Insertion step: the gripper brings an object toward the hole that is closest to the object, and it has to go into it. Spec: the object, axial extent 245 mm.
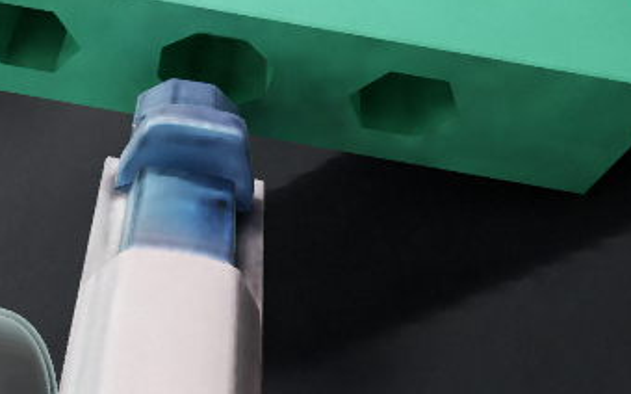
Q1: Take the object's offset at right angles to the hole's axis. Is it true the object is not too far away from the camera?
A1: No
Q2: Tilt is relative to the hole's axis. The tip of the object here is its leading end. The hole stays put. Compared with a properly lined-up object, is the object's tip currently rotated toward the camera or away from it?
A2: The tip is rotated 7° away from the camera.
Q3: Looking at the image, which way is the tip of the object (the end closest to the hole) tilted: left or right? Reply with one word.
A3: left
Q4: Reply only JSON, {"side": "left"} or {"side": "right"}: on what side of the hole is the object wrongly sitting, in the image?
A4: {"side": "left"}
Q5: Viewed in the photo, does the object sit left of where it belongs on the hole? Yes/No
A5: Yes
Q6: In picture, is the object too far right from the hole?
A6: No
